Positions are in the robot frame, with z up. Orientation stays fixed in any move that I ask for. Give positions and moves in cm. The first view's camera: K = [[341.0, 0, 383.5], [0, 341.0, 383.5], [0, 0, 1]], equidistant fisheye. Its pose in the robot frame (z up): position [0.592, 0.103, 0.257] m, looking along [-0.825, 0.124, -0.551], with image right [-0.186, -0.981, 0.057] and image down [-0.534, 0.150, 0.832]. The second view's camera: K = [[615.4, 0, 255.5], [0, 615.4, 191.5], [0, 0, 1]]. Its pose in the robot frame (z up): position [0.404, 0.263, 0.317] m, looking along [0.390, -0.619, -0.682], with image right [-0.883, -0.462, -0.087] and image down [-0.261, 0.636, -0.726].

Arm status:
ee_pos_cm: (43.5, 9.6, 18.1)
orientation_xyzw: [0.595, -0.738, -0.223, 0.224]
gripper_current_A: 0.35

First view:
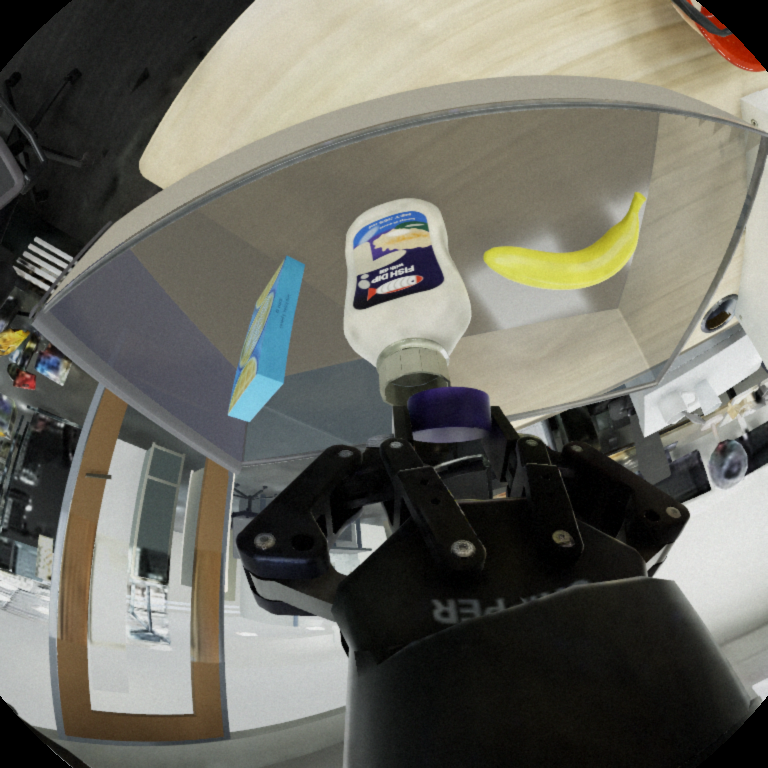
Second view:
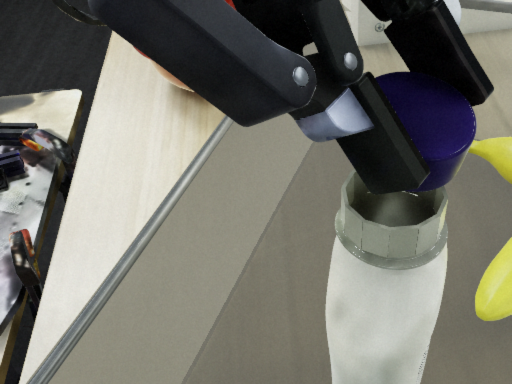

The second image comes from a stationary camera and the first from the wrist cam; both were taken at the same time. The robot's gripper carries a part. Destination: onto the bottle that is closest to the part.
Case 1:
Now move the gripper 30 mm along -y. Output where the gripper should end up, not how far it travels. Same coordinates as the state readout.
(43.5, 6.6, 18.1)
